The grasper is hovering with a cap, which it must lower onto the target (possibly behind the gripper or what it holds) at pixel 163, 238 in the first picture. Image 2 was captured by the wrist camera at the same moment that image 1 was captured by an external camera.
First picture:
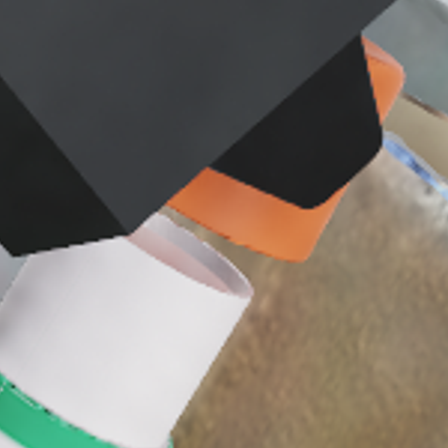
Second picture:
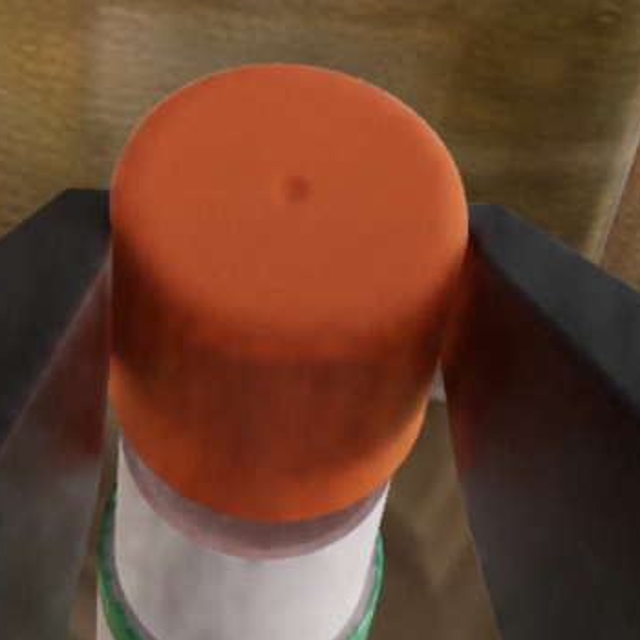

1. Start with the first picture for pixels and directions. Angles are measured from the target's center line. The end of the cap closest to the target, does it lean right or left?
It leans right.

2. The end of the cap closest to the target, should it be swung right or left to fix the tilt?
It should be swung left.

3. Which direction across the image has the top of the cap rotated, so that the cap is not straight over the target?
Left

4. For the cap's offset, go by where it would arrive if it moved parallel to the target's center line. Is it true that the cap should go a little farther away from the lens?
No

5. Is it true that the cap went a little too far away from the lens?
Yes

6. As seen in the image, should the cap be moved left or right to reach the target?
Left

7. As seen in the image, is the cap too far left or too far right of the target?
Too far right

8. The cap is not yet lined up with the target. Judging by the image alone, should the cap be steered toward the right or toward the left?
Toward the left
